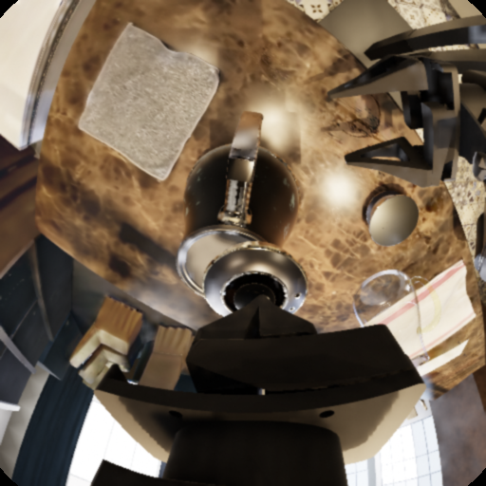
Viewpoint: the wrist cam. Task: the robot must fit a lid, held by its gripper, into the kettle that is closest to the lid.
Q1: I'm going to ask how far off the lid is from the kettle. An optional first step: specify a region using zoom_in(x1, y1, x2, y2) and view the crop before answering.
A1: zoom_in(130, 130, 430, 430)
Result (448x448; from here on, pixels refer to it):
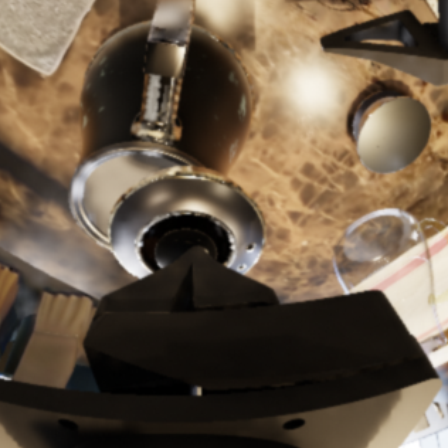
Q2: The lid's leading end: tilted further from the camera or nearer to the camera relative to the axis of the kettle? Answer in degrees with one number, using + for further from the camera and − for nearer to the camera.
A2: 6
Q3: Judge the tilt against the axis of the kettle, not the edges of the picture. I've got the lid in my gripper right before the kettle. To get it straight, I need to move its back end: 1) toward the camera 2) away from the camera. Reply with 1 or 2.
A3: 2
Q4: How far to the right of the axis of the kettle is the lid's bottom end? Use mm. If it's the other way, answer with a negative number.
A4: 24.4
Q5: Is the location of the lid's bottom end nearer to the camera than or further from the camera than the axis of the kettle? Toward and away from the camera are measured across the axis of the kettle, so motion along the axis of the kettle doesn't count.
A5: nearer
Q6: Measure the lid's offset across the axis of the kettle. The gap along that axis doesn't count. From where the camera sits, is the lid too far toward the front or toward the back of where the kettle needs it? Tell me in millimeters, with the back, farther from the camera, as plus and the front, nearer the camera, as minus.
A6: -10.3 mm
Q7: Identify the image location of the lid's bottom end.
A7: (187, 222)
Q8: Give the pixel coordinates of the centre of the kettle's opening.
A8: (143, 213)
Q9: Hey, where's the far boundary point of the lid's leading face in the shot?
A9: (178, 267)
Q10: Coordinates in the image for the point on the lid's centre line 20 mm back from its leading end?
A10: (186, 248)
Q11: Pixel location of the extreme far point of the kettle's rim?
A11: (140, 258)
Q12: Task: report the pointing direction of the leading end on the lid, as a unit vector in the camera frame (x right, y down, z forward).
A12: [0.07, -0.50, 0.86]
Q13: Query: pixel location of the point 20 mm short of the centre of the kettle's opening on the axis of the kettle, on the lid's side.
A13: (138, 239)
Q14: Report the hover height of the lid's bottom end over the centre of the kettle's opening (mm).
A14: 12.9 mm
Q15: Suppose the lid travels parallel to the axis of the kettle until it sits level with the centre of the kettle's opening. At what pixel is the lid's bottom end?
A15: (188, 206)
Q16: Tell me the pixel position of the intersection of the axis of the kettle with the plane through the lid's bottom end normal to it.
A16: (140, 229)
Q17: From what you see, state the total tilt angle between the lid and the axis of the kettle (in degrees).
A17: 6°
